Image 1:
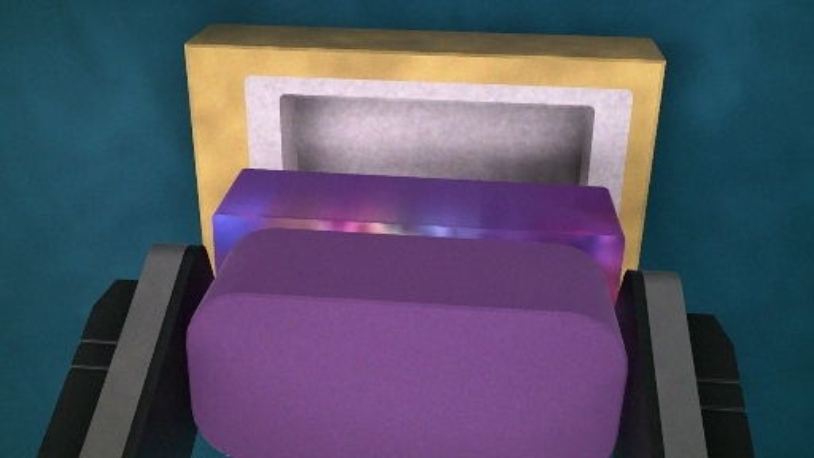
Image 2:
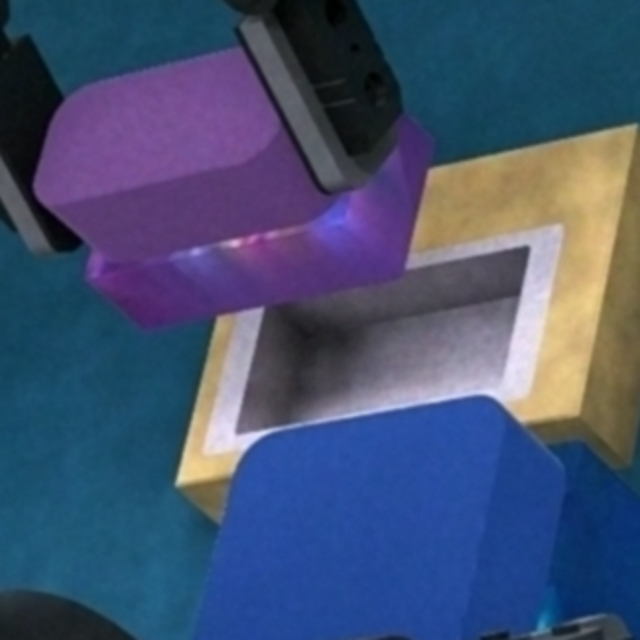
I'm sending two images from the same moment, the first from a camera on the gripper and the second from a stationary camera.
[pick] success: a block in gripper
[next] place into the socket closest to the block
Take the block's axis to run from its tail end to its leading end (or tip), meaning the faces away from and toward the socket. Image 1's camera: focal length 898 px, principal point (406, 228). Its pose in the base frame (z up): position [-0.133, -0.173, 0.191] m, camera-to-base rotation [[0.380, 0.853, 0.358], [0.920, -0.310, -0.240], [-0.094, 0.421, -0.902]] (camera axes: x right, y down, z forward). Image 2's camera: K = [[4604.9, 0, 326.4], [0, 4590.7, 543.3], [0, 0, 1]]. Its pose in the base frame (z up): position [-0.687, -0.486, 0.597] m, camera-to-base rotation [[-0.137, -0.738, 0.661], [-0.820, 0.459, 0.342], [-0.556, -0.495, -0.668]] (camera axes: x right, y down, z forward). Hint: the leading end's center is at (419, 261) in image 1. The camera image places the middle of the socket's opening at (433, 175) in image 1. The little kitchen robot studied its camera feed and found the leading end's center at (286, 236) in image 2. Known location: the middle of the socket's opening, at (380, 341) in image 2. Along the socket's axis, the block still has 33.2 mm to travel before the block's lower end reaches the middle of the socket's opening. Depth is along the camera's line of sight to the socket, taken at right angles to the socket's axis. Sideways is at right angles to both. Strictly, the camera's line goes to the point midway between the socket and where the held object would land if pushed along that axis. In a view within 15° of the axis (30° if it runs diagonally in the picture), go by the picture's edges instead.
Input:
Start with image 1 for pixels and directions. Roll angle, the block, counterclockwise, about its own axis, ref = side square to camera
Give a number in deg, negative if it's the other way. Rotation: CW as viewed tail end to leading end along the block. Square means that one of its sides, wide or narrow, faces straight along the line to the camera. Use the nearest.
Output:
5
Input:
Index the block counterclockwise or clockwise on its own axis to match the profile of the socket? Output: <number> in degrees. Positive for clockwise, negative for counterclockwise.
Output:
-1
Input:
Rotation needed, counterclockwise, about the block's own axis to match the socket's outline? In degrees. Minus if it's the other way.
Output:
1
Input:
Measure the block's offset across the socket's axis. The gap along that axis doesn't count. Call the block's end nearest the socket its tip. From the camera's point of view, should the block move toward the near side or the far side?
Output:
Toward the near side.
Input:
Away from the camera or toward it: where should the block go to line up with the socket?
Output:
Toward it
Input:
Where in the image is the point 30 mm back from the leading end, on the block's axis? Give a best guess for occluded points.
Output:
(407, 355)
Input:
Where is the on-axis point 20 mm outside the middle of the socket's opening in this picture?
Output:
(425, 215)
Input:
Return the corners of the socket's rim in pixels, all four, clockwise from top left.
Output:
(278, 93), (596, 106), (580, 254), (285, 238)
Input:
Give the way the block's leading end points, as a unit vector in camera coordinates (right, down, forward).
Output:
[0.07, -0.42, 0.91]
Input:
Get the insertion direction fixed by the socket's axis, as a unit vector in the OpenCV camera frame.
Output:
[0.09, -0.42, 0.90]
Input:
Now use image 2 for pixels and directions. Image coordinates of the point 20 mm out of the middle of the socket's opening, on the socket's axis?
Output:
(322, 286)
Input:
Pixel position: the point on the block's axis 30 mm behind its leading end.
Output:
(192, 149)
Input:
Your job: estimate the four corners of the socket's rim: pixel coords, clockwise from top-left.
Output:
(266, 298), (531, 244), (501, 387), (233, 436)
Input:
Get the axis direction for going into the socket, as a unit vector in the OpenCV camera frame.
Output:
[0.56, 0.49, 0.67]
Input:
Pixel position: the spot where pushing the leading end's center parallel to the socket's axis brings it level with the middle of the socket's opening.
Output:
(383, 329)
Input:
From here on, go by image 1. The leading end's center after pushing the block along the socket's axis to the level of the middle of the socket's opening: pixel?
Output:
(432, 188)
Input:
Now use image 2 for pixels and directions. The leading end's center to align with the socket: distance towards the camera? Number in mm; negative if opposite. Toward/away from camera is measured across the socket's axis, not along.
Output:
1.9
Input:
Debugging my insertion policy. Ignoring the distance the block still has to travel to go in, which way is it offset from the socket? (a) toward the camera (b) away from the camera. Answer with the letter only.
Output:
b
